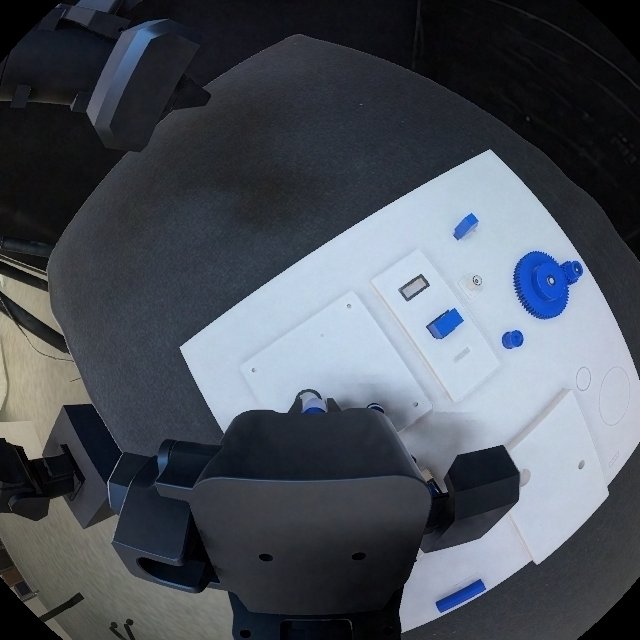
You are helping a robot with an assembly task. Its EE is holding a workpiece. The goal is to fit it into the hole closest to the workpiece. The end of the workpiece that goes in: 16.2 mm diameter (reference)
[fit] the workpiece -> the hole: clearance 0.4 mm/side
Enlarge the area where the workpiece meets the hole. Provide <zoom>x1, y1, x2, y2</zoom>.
<zoom>260, 360, 360, 460</zoom>
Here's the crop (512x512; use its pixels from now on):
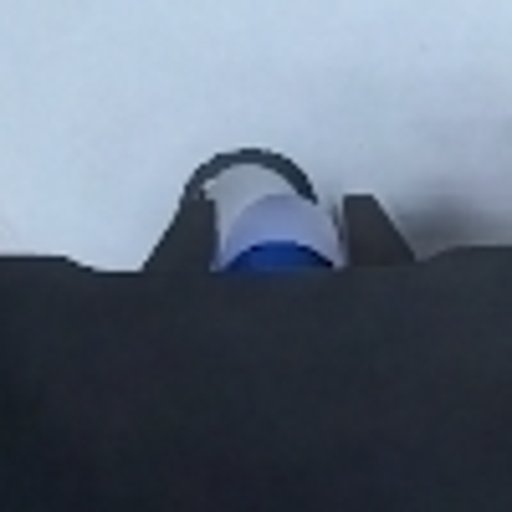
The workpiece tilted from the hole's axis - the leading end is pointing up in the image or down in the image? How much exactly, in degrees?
0 degrees
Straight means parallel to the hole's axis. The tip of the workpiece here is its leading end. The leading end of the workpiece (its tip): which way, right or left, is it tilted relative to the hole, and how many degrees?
Left, 8°
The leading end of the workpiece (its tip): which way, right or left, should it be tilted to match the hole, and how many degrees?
Right, 8°
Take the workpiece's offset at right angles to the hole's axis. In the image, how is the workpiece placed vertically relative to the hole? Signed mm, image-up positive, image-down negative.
-3.1 mm
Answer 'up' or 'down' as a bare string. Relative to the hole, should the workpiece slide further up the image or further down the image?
up
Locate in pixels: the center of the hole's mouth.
(248,222)
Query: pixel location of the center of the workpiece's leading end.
(282,248)
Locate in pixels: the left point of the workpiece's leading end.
(226,247)
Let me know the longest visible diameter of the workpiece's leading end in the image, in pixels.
113
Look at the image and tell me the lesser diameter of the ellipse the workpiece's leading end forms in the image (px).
109
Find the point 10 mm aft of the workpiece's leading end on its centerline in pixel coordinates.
(282,258)
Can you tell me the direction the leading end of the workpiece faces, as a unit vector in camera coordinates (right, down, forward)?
[-0.01, 0.17, 0.99]
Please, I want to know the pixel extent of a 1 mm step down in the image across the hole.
6.6
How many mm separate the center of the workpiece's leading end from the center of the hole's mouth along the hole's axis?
Hard to tell when looking along the axis: probably 0 to 9 mm. A look from the side would settle it.
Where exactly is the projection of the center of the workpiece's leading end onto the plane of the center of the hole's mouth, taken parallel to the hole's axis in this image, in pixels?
(287,244)
